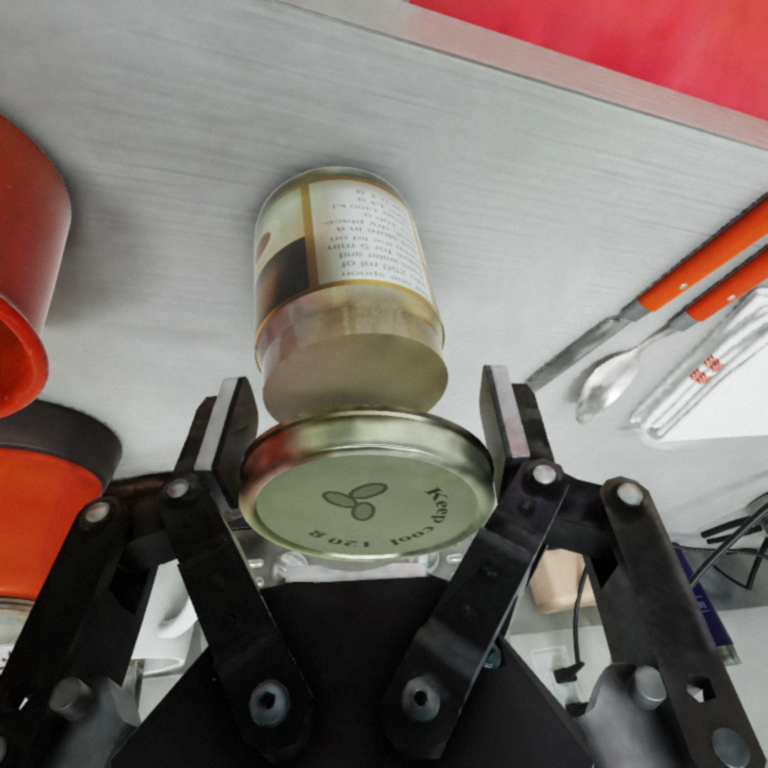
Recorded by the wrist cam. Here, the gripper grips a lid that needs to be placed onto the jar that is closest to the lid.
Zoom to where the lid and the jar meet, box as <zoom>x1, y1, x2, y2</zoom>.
<zoom>130, 100, 600, 570</zoom>
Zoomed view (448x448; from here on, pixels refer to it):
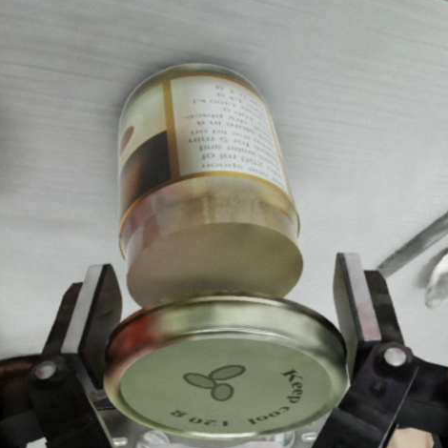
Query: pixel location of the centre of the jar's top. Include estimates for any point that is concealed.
(216, 279)
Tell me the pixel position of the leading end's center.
(226, 362)
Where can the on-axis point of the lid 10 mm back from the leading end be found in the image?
(226, 391)
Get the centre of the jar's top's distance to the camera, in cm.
18.8 cm
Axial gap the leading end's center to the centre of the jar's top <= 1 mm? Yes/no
no
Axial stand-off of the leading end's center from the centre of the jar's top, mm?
39 mm
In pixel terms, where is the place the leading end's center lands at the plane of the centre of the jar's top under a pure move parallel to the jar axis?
(213, 262)
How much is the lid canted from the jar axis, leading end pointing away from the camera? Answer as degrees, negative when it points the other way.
6
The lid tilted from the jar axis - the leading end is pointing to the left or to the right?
right
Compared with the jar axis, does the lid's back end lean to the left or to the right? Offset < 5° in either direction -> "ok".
left
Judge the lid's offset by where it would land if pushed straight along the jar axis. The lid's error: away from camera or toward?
Toward the camera.
